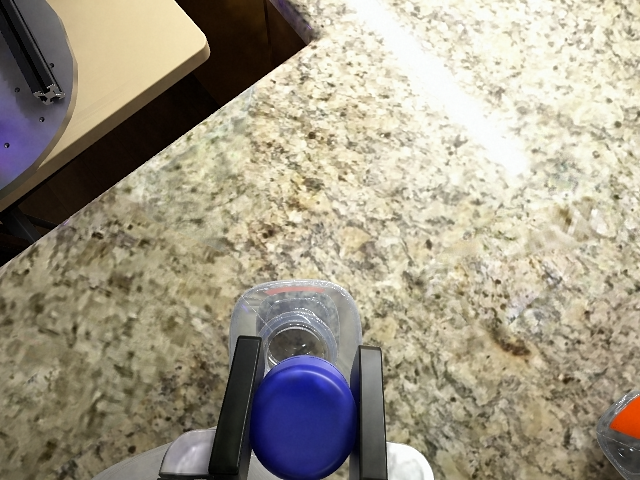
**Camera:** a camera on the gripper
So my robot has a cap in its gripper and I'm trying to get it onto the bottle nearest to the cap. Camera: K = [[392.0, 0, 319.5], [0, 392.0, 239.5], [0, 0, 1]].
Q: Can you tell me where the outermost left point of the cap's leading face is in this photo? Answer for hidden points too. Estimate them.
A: (255, 405)

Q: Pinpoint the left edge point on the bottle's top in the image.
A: (257, 361)

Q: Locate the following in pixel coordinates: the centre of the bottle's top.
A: (294, 360)

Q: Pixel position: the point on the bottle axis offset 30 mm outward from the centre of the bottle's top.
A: (293, 375)

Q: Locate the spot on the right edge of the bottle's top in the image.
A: (331, 360)

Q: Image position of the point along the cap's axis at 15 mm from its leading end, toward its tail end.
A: (303, 418)

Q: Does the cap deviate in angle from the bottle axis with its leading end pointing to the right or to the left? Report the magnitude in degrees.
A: Right, 2°

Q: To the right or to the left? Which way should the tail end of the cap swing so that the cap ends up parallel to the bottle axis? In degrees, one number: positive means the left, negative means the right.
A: -2

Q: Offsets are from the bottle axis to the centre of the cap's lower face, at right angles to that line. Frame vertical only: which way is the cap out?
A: Toward the bottom

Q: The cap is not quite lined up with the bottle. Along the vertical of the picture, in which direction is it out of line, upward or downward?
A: Downward

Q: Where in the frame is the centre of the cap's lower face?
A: (304, 405)

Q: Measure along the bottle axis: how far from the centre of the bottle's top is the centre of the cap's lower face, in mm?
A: Can't tell exactly from nearly end-on: roughly 0 to 15 mm. A look from the side would help.

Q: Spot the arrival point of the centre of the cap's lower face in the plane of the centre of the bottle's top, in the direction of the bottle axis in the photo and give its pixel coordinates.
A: (303, 400)

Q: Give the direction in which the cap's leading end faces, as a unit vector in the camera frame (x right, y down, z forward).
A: [-0.02, 0.17, 0.99]

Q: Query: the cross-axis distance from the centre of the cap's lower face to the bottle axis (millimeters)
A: 13 mm
